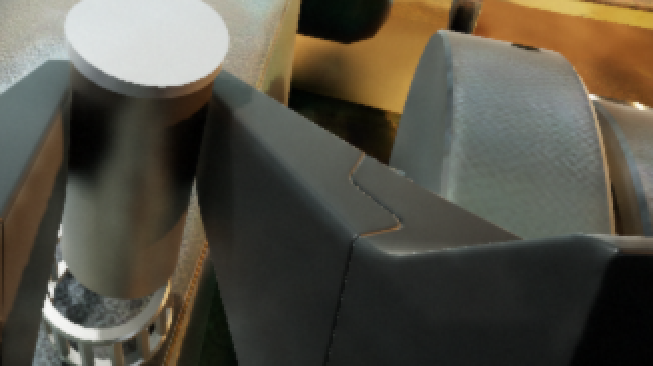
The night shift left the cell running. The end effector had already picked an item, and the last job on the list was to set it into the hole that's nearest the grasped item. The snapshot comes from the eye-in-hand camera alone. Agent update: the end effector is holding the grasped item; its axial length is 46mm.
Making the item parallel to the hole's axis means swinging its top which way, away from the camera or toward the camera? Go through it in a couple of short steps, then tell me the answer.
Lower end at x=119, y=246
30 mm back along its center line: x=135, y=115
If it were straight, that would be at x=105, y=132
The difference has a component of 14.5 px away from the camera
At about 5.52 px/mm, that's 14.5 / 5.52 = 2.6 mm
Its top leans asin(2.6 / 30) = 5° that way, so its lower end points toward the camera
=> Toward
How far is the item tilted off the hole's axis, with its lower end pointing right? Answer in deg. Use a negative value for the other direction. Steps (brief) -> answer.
Lower end at x=119, y=246
30 mm back along its center line: x=135, y=115
If it were straight, that would be at x=105, y=132
The difference has a component of 33.4 px right
At about 7.0 px/mm, that's 33.4 / 7.0 = 4.8 mm
Its top leans asin(4.8 / 30) = 9° that way, so its lower end points left
=> -9
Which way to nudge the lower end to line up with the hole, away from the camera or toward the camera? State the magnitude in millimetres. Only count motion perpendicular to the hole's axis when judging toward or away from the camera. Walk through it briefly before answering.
Lower end at x=119, y=246, hole at x=100, y=270
Gap along the axis ≈ 7.5 mm
Pushed straight in, it lands at x=122, y=269
Its miss has a component of 2.8 px toward the camera
Scale that way ≈ 5.43 px/mm
Offset = 2.8 / 5.43 = 0.5 mm
=> 0.5 mm away
